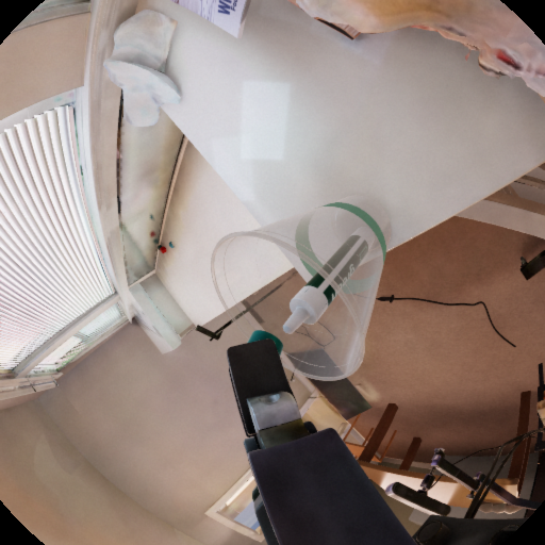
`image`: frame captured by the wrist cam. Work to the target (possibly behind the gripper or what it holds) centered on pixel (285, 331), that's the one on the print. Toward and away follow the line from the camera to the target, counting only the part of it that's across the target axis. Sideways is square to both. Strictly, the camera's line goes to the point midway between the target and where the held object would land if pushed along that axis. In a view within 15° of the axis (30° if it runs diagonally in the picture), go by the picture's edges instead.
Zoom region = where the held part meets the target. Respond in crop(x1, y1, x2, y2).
crop(220, 260, 330, 370)
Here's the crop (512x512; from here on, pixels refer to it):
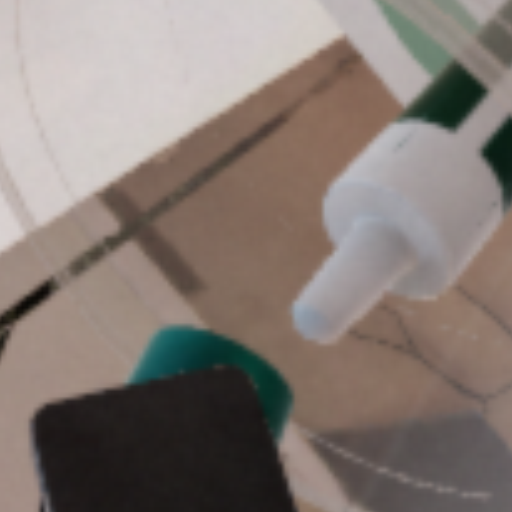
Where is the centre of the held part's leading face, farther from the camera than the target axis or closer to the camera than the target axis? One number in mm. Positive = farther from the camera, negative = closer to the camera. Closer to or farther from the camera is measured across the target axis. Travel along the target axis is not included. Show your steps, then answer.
Leading end at (223, 370), target at (305, 332)
Gap along the axis ≈ 7.5 mm
Pushed straight on, it lands at (265, 325)
Its miss has a component of 21.8 px farther from the camera
Scale that way ≈ 4.2 px/mm
Offset = 21.8 / 4.2 = 5.2 mm
Answer: 5.2
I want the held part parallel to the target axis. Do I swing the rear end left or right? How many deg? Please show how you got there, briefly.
Leading end at (223, 370)
10 mm back along its center line: (188, 448)
If it were straight, that would be at (163, 432)
The difference has a component of 29.1 px right
At about 9.55 px/mm, that's 29.1 / 9.55 = 3.0 mm
Its rear end leans asin(3.0 / 10) = 17° that way, so its leading end points left
Answer: Left, 17 degrees
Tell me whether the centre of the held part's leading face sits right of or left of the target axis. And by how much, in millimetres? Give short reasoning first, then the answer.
Leading end at (223, 370), target at (305, 332)
Gap along the axis ≈ 7.5 mm
Pushed straight on, it lands at (265, 325)
Its miss has a component of 34.2 px left
Scale that way ≈ 9.11 px/mm
Offset = 34.2 / 9.11 = 3.8 mm
Answer: Left, 3.8 mm
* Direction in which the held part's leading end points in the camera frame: [0.35, -0.69, 0.63]
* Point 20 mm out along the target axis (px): (186, 462)
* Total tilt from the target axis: 18 degrees
